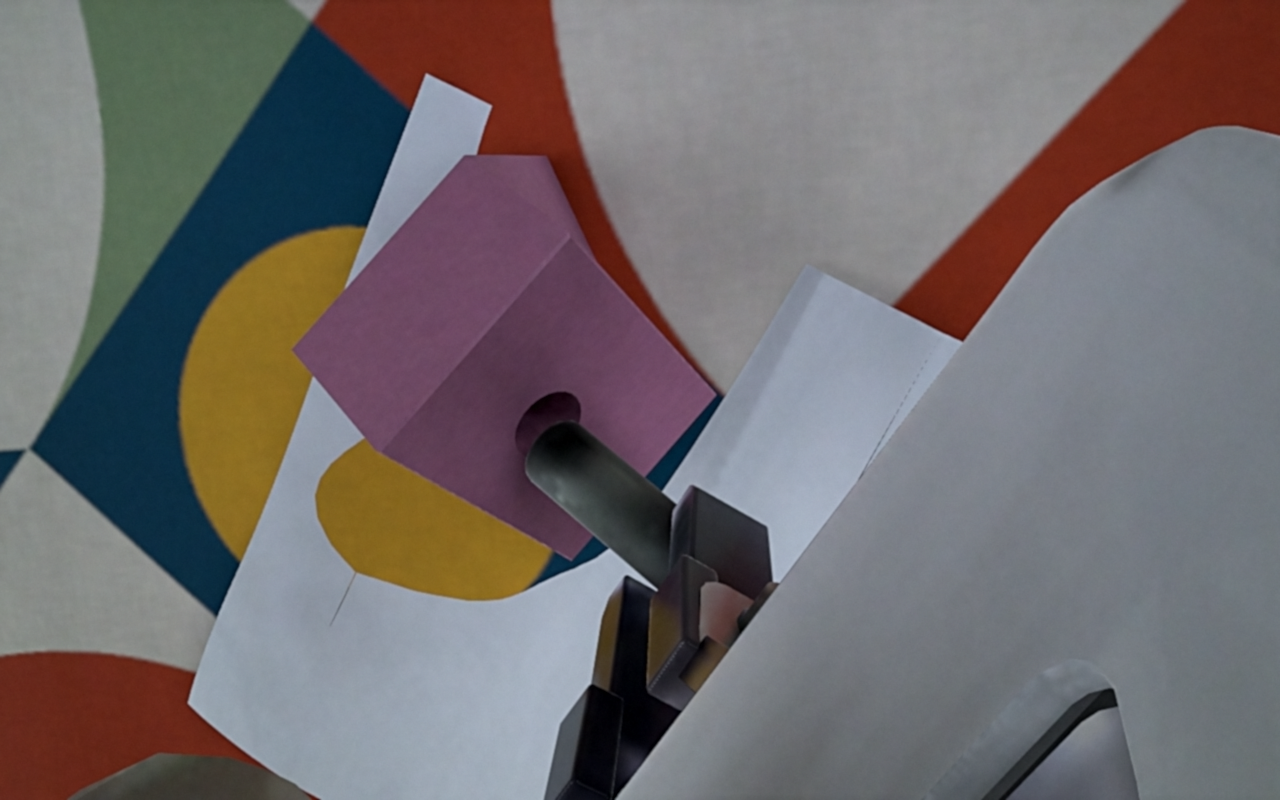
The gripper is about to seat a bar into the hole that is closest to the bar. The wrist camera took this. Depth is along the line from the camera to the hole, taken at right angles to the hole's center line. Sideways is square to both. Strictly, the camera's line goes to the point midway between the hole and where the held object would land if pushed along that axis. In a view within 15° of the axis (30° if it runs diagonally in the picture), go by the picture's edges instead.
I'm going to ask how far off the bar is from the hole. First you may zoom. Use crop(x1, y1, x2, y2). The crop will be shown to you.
crop(440, 370, 700, 630)
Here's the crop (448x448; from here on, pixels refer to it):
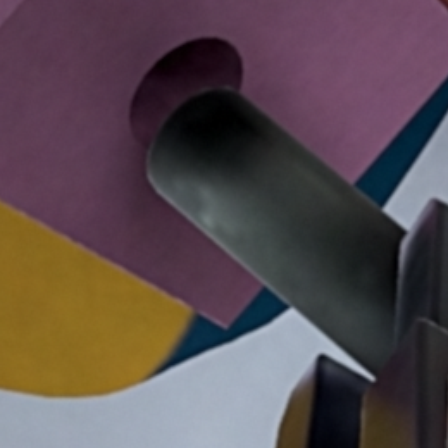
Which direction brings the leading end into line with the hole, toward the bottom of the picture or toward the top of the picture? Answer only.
Up
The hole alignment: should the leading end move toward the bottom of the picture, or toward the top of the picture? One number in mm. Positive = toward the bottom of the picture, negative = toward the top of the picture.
-3
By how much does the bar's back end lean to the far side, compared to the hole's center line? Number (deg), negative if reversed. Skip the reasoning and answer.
20
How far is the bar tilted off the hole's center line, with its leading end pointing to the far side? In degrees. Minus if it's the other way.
-20
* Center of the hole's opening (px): (187, 95)
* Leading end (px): (171, 118)
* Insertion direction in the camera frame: [-0.62, -0.52, 0.59]
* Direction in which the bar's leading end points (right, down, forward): [-0.75, -0.60, 0.27]
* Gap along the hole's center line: 1 mm
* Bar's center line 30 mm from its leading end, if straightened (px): (323, 267)
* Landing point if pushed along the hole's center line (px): (167, 113)
